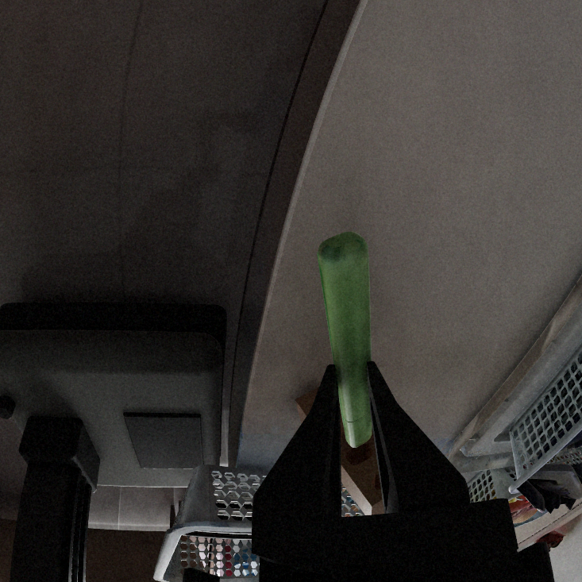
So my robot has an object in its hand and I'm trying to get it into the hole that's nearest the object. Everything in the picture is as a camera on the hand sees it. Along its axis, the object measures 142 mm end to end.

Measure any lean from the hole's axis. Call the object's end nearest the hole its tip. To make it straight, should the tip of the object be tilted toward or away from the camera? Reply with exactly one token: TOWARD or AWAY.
TOWARD
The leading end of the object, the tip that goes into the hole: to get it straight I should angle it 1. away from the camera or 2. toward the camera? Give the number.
2
